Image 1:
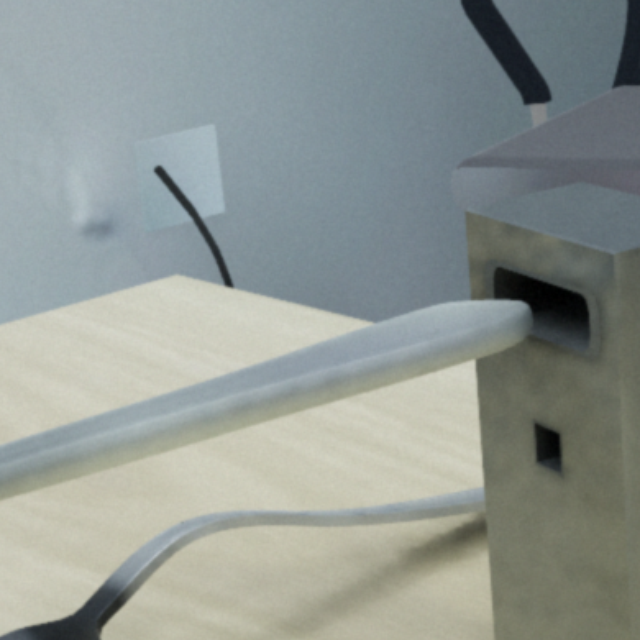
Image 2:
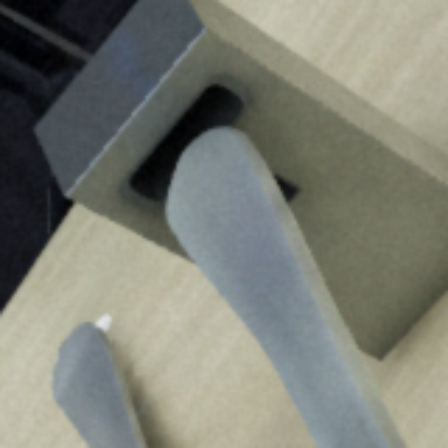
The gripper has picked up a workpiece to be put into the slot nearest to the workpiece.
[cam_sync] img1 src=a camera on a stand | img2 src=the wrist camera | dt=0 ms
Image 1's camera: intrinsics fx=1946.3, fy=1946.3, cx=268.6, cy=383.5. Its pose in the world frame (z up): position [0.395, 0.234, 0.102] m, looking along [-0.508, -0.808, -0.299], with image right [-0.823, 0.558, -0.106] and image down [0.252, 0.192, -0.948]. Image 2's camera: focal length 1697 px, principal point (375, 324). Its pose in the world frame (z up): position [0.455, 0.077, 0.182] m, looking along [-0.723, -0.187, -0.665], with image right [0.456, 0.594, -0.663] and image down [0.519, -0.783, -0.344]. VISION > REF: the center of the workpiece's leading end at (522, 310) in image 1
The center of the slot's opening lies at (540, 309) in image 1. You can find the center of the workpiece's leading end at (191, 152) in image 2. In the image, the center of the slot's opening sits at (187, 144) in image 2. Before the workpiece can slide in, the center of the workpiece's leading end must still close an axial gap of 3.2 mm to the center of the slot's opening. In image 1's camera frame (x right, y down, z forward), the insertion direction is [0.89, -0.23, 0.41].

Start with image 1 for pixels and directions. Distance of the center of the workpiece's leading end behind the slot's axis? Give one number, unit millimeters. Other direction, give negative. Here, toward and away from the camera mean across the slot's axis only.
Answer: 0

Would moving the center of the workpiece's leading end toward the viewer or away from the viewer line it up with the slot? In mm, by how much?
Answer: 0 mm

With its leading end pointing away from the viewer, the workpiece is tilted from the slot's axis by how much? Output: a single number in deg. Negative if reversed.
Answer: -1

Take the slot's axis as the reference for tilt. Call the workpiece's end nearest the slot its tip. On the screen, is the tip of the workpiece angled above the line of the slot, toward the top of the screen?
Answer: Yes

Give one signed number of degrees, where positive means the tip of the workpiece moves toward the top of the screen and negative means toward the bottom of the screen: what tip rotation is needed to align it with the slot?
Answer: -3

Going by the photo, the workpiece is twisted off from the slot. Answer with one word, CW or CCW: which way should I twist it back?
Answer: CW

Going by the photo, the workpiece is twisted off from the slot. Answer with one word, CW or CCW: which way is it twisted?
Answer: CCW
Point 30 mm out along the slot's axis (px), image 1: (357, 355)
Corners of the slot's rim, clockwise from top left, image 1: (492, 264), (588, 296), (591, 357), (495, 321)
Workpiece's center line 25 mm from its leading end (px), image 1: (369, 357)
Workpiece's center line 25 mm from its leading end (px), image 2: (245, 243)
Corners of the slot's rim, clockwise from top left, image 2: (213, 79), (250, 103), (162, 206), (123, 185)
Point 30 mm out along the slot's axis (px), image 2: (245, 248)
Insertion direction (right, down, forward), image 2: [-0.38, -0.61, 0.70]
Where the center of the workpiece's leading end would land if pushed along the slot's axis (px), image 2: (185, 141)
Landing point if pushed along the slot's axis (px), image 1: (541, 306)
